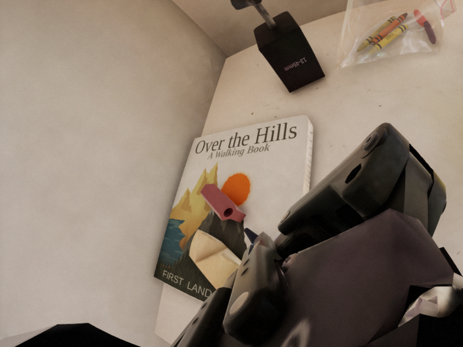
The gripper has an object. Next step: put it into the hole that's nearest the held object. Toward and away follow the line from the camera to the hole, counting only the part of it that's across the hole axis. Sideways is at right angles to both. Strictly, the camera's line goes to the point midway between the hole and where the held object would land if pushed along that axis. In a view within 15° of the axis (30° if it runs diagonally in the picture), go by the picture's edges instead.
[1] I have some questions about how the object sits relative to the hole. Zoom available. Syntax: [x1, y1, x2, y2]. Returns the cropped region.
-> [180, 160, 280, 260]
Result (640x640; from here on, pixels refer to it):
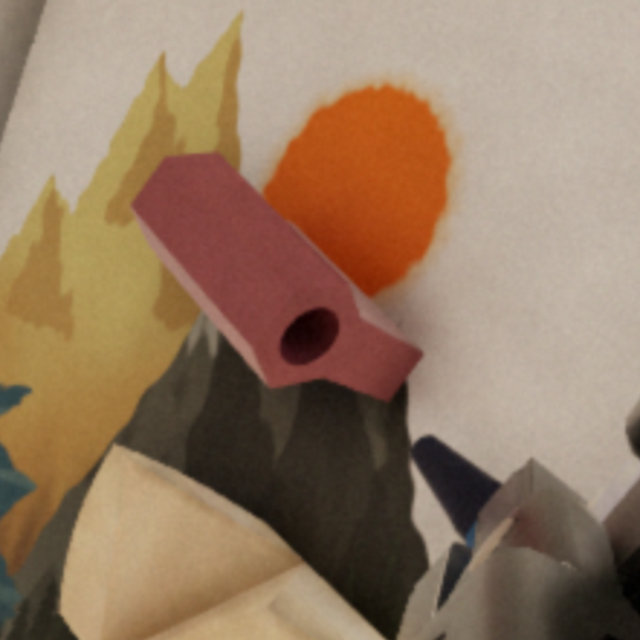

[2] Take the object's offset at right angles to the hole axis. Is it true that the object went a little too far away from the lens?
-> No

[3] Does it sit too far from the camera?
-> No.

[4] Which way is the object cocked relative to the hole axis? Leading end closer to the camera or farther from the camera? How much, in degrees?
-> 5 degrees closer

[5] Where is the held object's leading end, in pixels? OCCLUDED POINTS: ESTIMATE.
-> (420, 444)

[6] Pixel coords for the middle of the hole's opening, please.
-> (309, 336)

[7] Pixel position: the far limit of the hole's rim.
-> (325, 353)

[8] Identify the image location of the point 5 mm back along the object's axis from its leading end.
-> (448, 474)

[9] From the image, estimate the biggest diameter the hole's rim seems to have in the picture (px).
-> 70

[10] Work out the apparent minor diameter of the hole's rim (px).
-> 45

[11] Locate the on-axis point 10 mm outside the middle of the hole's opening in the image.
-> (353, 383)

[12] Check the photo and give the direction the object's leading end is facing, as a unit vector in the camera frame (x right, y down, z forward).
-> [-0.56, -0.49, 0.67]

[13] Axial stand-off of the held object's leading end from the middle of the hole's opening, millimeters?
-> 28.6 mm

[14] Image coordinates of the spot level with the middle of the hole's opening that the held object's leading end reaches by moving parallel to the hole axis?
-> (285, 301)
